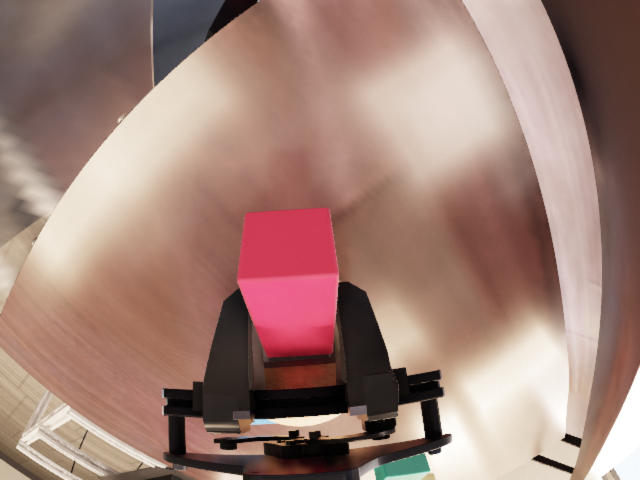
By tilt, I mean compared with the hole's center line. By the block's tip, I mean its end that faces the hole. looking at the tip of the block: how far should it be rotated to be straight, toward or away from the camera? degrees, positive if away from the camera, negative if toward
-5.1°

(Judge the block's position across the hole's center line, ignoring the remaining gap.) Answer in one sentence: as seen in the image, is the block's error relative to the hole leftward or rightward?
Its error is rightward.

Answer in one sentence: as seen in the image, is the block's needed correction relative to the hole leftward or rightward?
Its needed correction is leftward.
